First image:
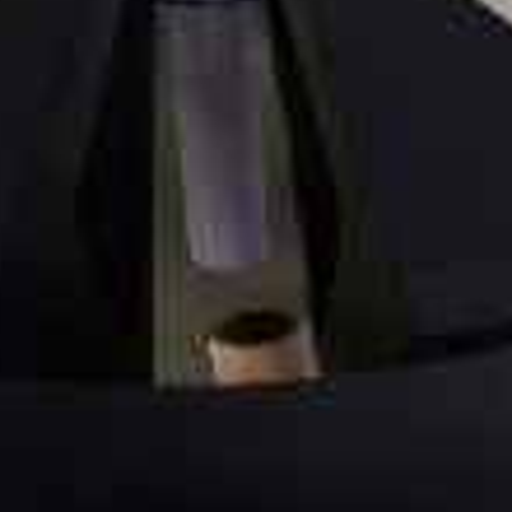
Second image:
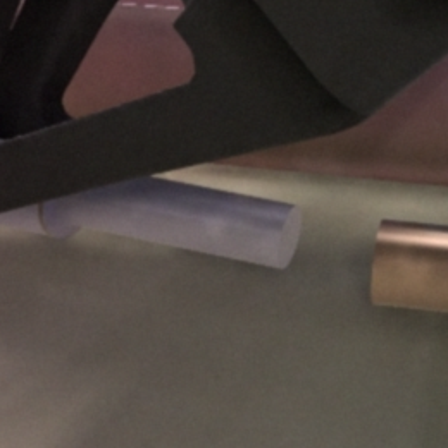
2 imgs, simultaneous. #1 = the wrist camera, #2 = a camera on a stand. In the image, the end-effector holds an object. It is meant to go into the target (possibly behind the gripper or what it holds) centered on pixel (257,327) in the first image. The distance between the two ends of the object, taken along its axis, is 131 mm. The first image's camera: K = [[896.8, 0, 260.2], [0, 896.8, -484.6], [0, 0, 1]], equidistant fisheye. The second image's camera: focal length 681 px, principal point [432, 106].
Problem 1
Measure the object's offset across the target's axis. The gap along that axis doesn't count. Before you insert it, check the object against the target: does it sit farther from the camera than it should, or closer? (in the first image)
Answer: Closer

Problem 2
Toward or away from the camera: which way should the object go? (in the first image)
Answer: Away from the camera

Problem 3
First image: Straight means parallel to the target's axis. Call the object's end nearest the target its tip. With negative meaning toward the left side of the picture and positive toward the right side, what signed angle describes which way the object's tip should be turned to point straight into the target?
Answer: +4°

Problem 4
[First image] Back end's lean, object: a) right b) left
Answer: a

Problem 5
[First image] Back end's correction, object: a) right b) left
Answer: b

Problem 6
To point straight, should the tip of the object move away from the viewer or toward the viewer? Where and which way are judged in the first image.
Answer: toward

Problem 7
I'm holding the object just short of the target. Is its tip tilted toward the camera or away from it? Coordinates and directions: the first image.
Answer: Away from the camera.

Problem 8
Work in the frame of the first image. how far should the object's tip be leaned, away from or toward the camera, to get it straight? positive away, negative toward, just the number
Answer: -4°

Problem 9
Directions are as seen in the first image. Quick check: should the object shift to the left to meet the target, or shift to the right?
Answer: It should shift to the right.
